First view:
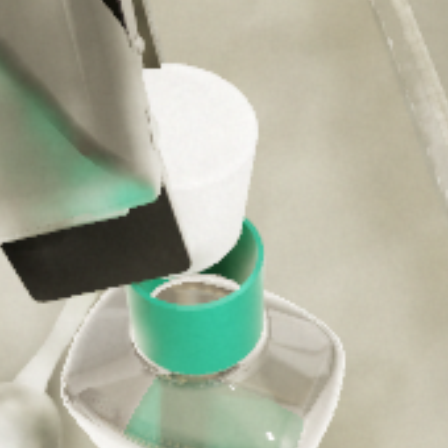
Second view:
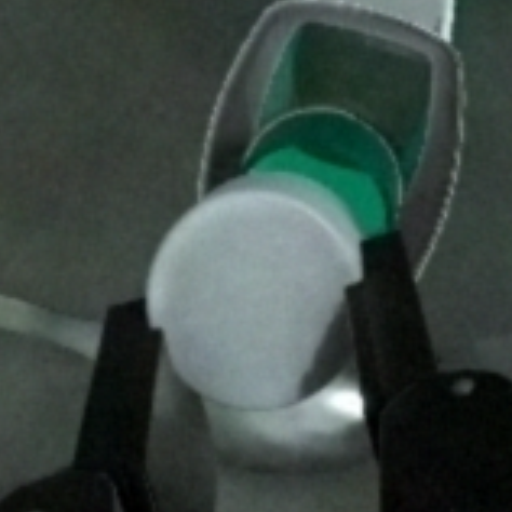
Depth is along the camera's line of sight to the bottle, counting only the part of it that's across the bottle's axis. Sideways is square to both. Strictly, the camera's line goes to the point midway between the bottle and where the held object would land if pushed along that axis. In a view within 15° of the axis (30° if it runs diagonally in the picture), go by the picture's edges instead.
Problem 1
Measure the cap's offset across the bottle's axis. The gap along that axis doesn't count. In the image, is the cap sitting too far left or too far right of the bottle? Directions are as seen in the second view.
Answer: Left
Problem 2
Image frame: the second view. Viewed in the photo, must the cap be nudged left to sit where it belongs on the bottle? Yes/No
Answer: No
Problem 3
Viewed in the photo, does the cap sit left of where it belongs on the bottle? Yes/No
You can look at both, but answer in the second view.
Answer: Yes
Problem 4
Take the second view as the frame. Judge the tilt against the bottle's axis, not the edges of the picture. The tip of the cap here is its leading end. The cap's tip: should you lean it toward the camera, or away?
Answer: toward
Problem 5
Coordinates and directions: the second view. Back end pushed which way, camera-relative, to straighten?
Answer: Away from the camera.
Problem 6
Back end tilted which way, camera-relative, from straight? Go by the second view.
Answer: Toward the camera.
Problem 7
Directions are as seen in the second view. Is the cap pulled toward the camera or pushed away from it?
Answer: pushed
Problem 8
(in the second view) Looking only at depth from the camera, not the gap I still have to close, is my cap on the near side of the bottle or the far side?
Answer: It's on the far side.
